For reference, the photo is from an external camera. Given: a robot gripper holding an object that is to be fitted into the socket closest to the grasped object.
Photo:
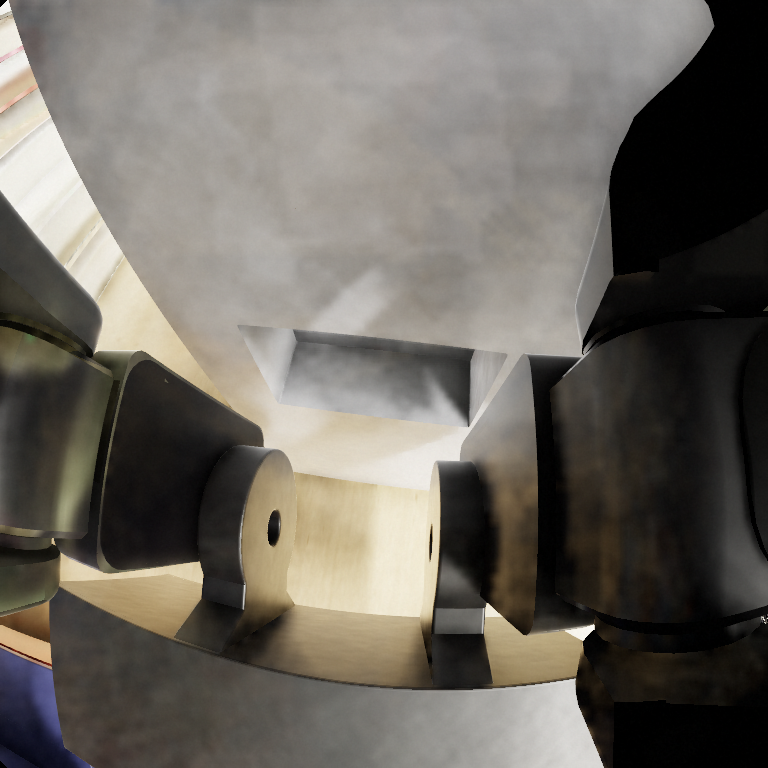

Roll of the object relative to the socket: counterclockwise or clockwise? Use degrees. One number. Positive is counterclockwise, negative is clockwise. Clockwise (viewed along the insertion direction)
2

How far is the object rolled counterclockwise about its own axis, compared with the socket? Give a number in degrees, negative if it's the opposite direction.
2

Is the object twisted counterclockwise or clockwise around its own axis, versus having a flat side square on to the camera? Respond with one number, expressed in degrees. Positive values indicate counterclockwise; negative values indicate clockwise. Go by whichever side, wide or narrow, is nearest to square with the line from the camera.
8

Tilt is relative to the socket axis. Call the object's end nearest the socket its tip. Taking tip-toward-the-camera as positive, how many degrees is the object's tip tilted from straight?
6 degrees

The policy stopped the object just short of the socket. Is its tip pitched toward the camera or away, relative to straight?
Its tip is pitched toward the camera.

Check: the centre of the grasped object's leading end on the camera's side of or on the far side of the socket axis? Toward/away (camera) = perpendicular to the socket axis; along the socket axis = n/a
far side

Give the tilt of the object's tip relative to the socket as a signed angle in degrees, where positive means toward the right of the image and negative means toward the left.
-4°

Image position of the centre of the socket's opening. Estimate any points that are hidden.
[369, 383]

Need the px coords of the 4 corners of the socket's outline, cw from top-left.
[235, 324], [508, 353], [469, 427], [278, 403]

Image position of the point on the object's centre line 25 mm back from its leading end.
[343, 621]

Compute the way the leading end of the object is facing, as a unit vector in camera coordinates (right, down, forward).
[0.07, -0.92, 0.38]

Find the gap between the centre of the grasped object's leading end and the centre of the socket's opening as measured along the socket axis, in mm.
11

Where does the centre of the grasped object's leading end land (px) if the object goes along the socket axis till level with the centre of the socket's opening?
[368, 390]
